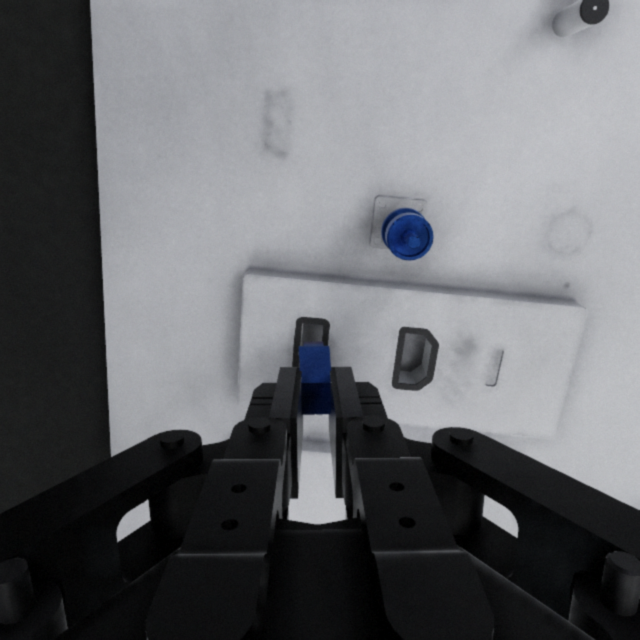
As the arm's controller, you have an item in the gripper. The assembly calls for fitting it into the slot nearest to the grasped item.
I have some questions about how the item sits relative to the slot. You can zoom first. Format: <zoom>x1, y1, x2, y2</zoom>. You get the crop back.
<zoom>240, 280, 370, 410</zoom>
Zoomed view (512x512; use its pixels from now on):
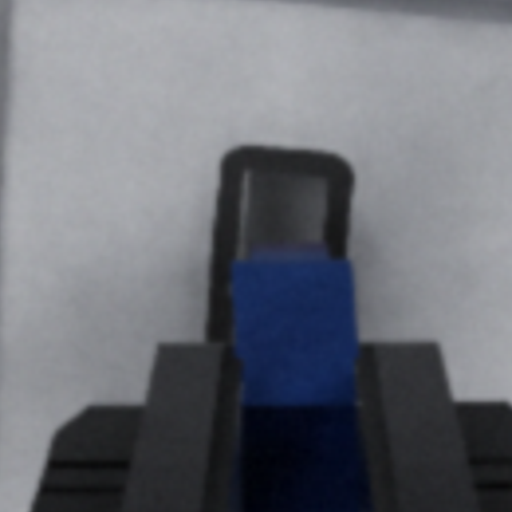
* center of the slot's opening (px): (277, 276)
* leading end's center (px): (290, 342)
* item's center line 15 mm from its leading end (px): (295, 406)
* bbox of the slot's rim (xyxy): [226, 168, 330, 381]
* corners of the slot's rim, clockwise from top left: (243, 168), (330, 176), (310, 381), (226, 373)
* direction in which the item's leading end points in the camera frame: [-0.04, -0.25, 0.97]
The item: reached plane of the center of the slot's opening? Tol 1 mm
no
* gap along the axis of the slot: 8.2 mm
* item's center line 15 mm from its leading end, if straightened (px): (283, 417)
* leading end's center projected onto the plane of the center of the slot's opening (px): (294, 305)
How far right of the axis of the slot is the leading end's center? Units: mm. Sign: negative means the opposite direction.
1.7
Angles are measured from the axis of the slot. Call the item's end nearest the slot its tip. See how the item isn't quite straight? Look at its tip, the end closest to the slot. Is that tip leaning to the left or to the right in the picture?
Left
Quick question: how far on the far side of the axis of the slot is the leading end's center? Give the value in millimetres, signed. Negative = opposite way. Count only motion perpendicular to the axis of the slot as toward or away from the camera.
2.6
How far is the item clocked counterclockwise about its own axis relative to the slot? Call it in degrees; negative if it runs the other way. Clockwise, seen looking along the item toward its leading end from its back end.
6
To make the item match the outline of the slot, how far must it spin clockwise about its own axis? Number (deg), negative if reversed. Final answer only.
6
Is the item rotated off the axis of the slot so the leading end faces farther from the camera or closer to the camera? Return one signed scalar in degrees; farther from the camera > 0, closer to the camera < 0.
4
